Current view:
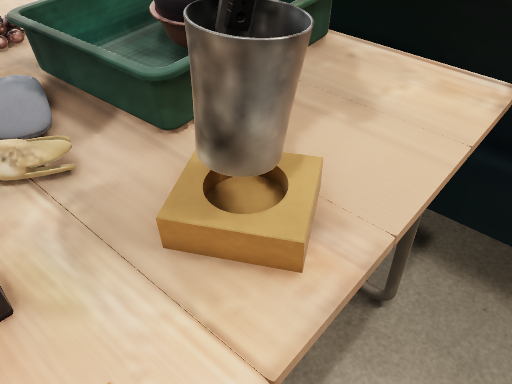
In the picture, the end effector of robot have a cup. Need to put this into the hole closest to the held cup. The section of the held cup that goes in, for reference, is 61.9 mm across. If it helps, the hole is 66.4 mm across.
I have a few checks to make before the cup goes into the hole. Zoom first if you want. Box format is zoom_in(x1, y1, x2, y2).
zoom_in(100, 0, 410, 310)
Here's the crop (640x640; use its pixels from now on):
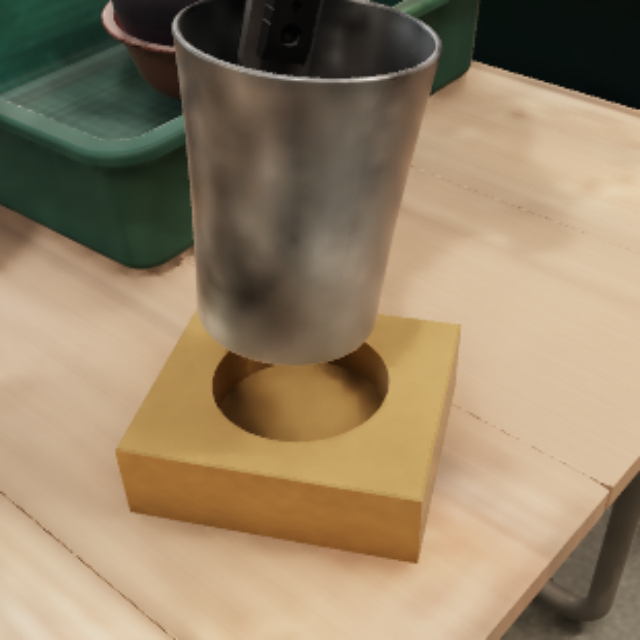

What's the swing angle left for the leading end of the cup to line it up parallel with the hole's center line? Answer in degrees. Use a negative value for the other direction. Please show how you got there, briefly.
Leading end at [287, 315]
50 mm back along its center line: [295, 180]
If it were straight, that would be at [278, 184]
The difference has a component of 17.1 px right
At about 3.27 px/mm, that's 17.1 / 3.27 = 5.2 mm
Its tail end leans asin(5.2 / 50) = 6° that way, so its leading end points left
Answer: -6

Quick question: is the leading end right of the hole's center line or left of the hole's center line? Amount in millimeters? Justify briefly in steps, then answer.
Leading end at [287, 315], hole at [300, 379]
Gap along the axis ≈ 36.9 mm
Pushed straight in, it lands at [292, 395]
Its miss has a component of 9.1 px left
Scale that way ≈ 2.69 px/mm
Offset = 9.1 / 2.69 = 3.4 mm
Answer: Left, 3.4 mm

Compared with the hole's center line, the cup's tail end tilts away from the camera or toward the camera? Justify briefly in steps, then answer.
If it were straight, the cup would be seen about 53° from end-on
It's seen about 56° from end-on
Its tail end leans 56 - 53 = 3° away from the camera, so its leading end points toward the camera
Answer: Away

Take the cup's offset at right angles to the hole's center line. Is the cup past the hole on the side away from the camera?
No

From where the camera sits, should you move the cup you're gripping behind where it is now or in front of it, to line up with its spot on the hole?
Behind
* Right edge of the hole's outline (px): [388, 374]
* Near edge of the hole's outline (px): [304, 442]
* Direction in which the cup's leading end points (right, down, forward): [-0.08, 0.77, 0.63]
